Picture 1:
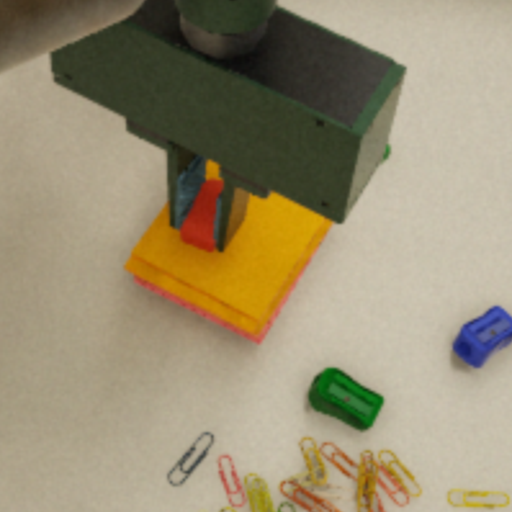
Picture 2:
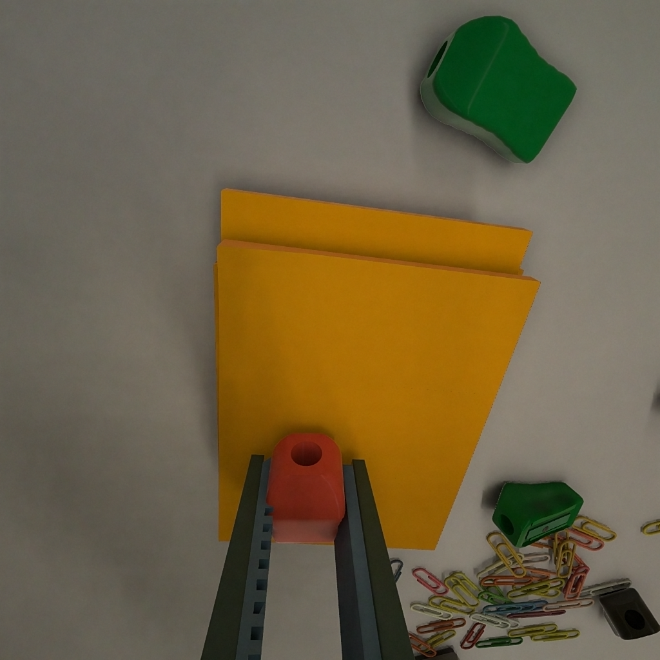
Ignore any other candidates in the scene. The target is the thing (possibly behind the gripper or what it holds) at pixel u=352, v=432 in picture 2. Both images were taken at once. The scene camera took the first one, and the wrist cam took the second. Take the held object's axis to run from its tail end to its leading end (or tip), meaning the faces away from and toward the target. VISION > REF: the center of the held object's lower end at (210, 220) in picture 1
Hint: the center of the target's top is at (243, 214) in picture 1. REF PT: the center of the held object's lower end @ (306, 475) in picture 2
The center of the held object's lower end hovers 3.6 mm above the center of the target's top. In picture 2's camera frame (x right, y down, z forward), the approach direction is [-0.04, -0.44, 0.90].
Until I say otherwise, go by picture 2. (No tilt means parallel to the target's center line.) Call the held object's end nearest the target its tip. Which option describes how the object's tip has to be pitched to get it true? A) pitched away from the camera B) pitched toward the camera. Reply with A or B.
A
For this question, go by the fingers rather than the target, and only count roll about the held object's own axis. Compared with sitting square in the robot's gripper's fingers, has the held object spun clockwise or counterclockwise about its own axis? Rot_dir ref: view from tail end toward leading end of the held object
counterclockwise
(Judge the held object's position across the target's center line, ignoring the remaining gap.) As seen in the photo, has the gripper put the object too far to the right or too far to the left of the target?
It has put it too far to the left.
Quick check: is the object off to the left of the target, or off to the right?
It's off to the left.
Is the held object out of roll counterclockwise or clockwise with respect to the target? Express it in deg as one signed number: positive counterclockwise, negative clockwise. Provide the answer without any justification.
5.6
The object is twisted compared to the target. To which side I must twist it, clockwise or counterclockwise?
Clockwise
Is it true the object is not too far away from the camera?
No
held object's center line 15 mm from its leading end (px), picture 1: (209, 206)
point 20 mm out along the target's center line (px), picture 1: (244, 193)
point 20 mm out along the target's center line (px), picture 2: (360, 490)
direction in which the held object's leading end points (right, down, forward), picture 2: [-0.03, -0.50, 0.86]
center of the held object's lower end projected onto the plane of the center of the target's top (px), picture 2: (307, 466)
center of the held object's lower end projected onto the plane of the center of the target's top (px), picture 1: (210, 224)
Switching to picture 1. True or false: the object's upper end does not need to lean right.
false
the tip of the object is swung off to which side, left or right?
right
